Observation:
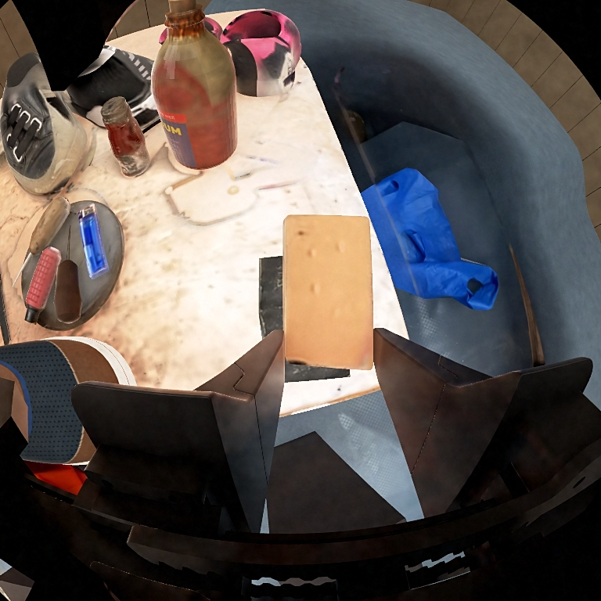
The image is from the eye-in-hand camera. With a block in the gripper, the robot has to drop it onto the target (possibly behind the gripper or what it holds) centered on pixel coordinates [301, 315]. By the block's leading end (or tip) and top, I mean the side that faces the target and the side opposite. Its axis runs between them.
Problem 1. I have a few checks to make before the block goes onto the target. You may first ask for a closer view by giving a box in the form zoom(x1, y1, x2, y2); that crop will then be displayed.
zoom(140, 160, 450, 470)
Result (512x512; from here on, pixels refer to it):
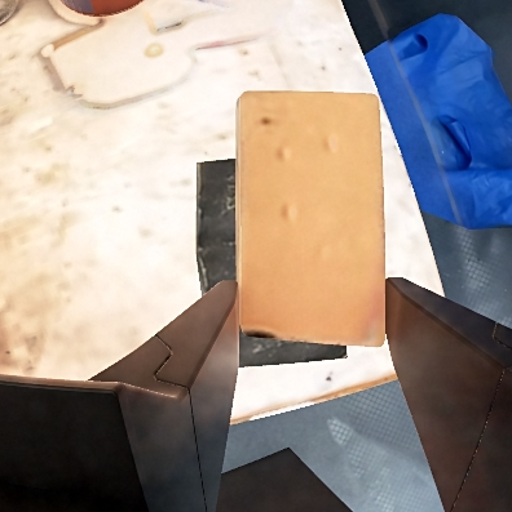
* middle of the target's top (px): (266, 256)
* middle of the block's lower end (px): (302, 212)
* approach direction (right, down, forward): [-0.14, 0.24, 0.96]
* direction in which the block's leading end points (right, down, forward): [-0.07, 0.08, 0.99]
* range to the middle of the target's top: 23.5 cm
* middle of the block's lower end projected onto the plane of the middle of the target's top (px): (251, 276)
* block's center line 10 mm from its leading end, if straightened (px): (312, 200)
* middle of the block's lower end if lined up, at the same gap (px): (329, 177)
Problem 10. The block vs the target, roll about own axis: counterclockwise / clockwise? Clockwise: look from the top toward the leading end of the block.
clockwise
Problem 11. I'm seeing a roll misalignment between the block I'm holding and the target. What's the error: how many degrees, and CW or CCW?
5.4° CW
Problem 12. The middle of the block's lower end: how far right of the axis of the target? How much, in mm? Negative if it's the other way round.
-7.4
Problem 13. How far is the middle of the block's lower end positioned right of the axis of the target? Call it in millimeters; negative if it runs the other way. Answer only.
-7.4
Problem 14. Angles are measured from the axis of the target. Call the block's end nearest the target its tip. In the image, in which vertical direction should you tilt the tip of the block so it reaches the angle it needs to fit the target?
Down
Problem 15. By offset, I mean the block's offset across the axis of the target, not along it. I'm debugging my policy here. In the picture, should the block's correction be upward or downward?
Upward
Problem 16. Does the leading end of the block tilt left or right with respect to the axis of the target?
right
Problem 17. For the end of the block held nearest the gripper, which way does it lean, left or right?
left
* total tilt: 10.3°
